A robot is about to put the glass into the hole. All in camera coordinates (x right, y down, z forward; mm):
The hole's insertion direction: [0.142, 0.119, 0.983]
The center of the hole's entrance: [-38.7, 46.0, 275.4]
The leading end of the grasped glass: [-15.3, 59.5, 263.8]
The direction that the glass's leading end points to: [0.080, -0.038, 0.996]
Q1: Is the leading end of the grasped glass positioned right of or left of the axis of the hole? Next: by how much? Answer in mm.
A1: right, 24.6 mm
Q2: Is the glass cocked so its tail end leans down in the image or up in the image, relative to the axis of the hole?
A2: down
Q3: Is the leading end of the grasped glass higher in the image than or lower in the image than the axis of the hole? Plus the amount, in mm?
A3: lower, 14.8 mm
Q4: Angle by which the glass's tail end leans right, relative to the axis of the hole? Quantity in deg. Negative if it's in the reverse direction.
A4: 3
